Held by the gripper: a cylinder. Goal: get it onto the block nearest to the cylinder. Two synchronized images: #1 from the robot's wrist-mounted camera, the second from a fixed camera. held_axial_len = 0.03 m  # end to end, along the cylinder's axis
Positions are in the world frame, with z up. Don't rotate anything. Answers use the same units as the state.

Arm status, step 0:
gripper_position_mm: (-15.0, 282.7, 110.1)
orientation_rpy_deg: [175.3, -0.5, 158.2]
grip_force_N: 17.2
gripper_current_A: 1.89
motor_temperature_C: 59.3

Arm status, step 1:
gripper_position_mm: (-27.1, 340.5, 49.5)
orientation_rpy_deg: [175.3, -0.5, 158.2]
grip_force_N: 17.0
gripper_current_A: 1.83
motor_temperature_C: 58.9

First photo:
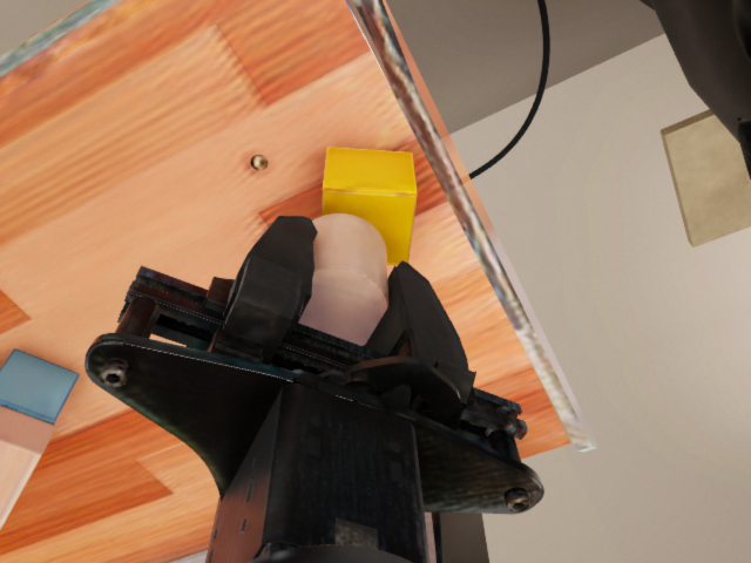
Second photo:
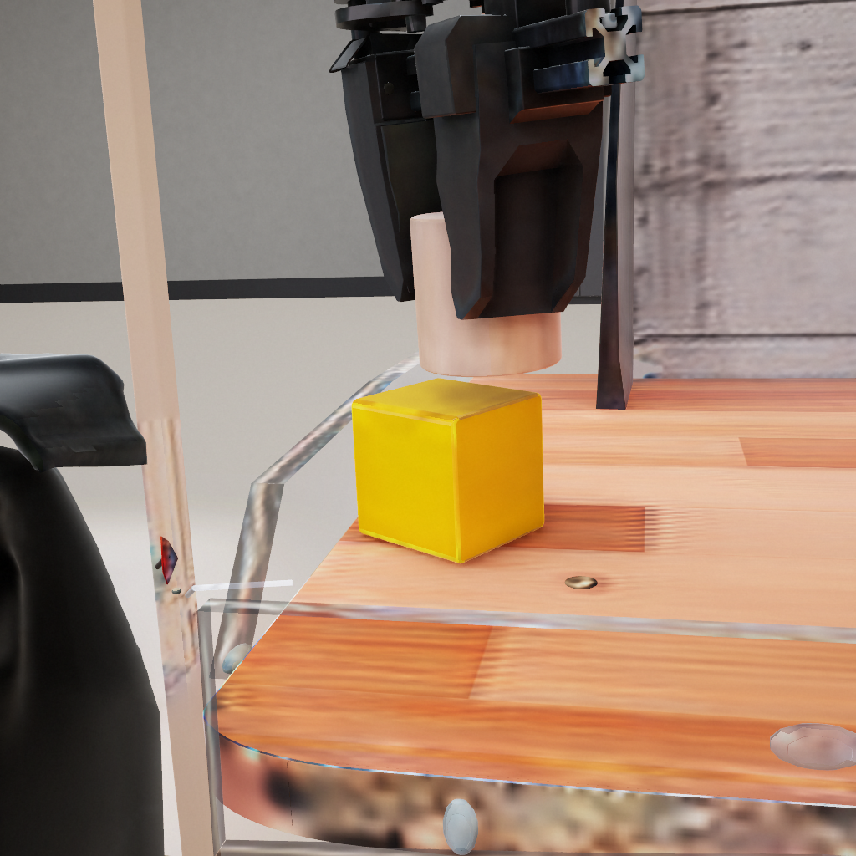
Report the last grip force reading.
17.0 N
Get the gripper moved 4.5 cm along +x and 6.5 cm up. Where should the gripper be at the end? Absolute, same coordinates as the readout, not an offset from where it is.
(17.9, 340.5, 114.5)
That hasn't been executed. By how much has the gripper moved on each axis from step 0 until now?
(-12.1, 57.8, -60.6)
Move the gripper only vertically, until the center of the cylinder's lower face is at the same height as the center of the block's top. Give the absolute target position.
(-27.1, 340.5, 42.5)
